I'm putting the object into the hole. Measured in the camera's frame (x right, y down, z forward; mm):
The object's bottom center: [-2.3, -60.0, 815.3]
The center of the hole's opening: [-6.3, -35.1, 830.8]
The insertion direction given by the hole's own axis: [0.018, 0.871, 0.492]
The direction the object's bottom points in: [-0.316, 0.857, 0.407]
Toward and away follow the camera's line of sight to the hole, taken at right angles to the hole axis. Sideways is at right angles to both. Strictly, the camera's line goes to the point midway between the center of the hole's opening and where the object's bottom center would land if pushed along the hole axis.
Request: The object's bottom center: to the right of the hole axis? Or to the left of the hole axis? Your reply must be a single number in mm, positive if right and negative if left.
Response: 5

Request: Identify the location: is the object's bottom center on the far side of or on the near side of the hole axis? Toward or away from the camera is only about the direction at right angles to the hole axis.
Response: Near side

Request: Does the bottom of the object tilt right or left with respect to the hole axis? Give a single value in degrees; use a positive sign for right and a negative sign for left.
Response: -19

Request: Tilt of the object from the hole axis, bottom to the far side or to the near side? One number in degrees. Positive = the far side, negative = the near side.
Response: -4
